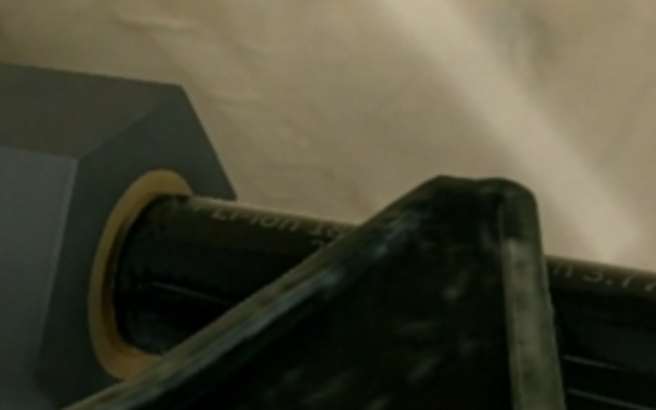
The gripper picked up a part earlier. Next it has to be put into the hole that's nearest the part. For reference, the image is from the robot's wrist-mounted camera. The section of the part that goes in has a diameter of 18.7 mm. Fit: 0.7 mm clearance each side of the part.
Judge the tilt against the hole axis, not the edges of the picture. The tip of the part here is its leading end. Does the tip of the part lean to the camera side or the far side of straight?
It leans to the camera side, by 3°.
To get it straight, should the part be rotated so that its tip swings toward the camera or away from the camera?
Away from the camera
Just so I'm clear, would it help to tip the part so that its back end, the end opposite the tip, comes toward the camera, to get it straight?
Yes
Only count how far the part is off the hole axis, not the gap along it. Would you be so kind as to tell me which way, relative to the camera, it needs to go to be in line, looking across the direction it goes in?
Away from the camera
